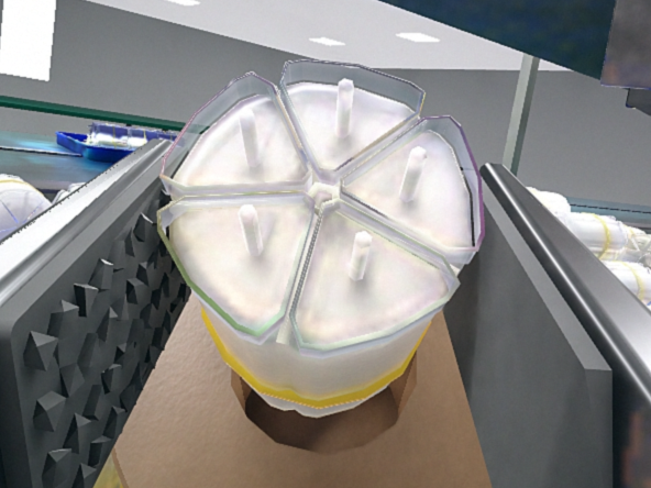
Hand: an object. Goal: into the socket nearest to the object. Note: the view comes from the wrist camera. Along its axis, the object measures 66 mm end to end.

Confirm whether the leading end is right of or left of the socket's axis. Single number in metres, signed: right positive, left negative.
-0.002
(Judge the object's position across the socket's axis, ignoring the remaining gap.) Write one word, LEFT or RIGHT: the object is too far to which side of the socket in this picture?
LEFT
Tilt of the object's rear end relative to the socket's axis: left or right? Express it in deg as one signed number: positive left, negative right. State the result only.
-0.5
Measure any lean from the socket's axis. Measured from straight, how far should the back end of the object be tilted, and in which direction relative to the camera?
12.4°, away from the camera
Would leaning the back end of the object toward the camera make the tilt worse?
Yes
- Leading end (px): (317, 323)
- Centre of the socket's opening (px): (324, 357)
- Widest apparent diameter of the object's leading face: 180 px
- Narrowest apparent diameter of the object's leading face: 173 px
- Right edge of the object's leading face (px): (407, 326)
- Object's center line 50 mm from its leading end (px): (322, 218)
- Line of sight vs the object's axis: 16.3°
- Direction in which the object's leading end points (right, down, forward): [-0.04, 0.45, 0.89]
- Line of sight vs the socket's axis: 25.5°
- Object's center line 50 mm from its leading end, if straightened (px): (321, 155)
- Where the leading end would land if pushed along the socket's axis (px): (316, 355)
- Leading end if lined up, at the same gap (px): (325, 324)
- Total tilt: 12.4°
